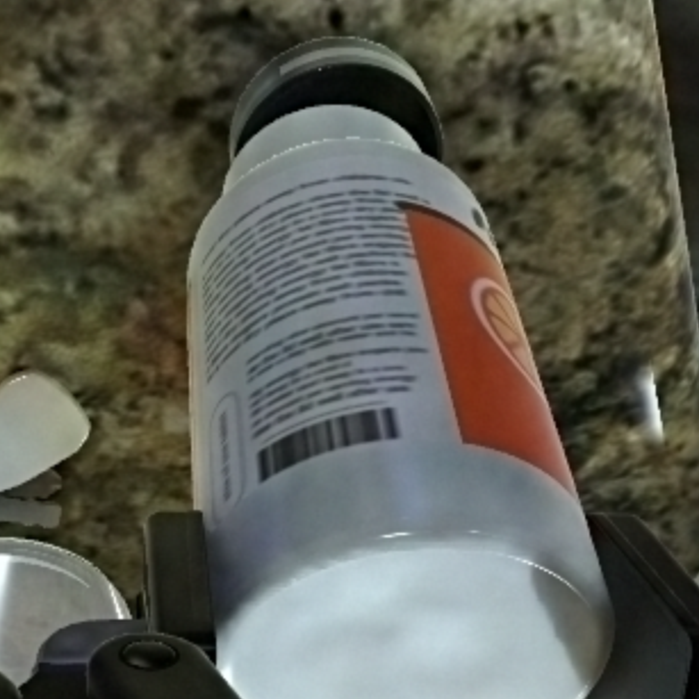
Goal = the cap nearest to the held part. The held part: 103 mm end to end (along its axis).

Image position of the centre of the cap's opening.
(338, 166)
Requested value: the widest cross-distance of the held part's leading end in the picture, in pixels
210
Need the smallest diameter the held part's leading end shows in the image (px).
175
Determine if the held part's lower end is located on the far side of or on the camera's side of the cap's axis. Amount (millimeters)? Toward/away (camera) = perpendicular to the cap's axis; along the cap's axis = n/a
3.2 mm to the camera's side
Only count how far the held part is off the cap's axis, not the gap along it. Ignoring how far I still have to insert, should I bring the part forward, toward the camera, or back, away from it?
I should bring it back.
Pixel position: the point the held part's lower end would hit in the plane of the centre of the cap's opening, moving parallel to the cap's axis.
(314, 157)
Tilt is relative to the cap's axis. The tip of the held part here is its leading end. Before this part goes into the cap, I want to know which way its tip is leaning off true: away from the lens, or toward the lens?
Toward the lens
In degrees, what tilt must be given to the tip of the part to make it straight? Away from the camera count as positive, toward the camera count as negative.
+4.0°
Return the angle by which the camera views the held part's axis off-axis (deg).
33.5
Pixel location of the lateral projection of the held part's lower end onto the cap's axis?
(349, 209)
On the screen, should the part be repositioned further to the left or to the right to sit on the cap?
It should be repositioned further to the right.
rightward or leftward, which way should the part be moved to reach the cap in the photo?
rightward
